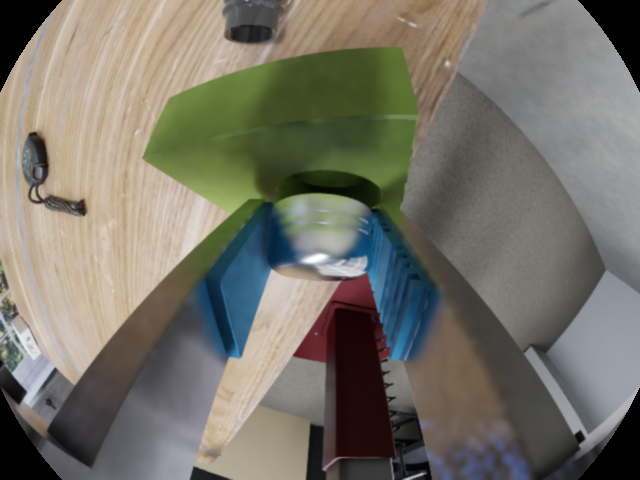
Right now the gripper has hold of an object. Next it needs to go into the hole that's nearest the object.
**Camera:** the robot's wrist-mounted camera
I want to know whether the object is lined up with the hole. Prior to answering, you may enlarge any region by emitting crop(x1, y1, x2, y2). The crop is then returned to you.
crop(170, 120, 390, 340)
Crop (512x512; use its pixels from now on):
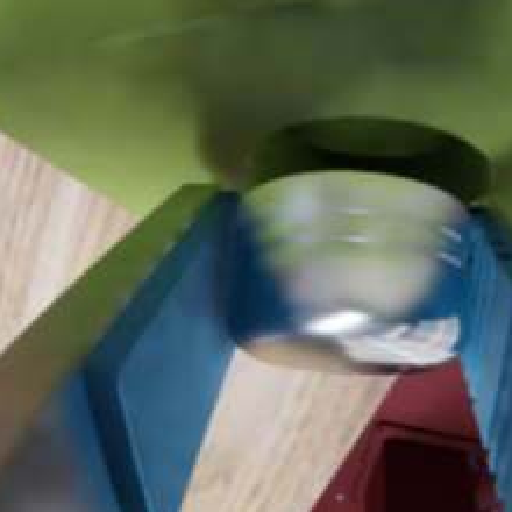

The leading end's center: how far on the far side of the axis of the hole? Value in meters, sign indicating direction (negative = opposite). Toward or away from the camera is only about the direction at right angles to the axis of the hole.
-0.0034

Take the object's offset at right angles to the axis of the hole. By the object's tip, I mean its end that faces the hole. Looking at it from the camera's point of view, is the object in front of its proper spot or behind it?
front
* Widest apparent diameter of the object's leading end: 234 px
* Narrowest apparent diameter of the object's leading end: 88 px
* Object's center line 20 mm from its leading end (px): (346, 362)
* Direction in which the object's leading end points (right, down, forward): [0.05, -0.96, 0.27]

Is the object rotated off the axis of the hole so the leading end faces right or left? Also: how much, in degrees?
Left, 1°

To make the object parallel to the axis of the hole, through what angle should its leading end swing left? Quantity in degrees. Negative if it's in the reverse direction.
-1

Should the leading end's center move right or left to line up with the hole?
Right
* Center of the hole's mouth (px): (370, 177)
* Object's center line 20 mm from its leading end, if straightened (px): (344, 363)
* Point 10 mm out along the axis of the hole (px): (366, 239)
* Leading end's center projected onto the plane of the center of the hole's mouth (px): (358, 167)

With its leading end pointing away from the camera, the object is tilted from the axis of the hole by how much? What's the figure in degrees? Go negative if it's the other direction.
3

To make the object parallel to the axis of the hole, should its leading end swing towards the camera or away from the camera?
Towards
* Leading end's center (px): (354, 223)
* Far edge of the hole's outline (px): (366, 217)
